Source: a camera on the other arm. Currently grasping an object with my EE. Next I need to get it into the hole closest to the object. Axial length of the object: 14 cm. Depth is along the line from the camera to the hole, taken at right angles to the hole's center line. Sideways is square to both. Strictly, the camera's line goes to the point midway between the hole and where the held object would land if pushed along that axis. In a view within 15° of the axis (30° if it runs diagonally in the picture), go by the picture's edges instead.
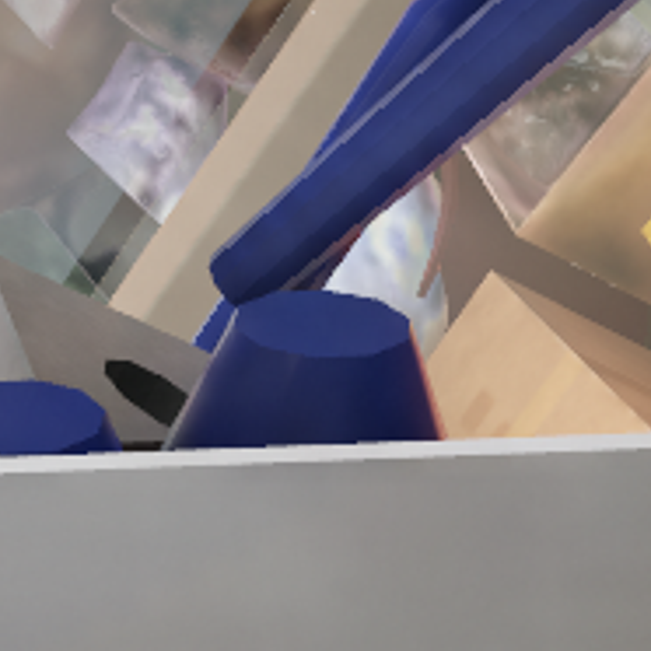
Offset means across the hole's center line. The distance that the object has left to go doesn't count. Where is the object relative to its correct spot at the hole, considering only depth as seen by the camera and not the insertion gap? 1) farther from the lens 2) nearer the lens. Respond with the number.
1
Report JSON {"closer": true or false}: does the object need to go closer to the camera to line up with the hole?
{"closer": true}
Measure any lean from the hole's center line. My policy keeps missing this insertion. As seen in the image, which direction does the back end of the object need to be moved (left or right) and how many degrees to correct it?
Left, 13.5 degrees
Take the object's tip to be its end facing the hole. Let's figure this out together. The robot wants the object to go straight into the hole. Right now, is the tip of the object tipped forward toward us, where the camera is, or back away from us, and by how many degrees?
Back away from us, 17.6 degrees.
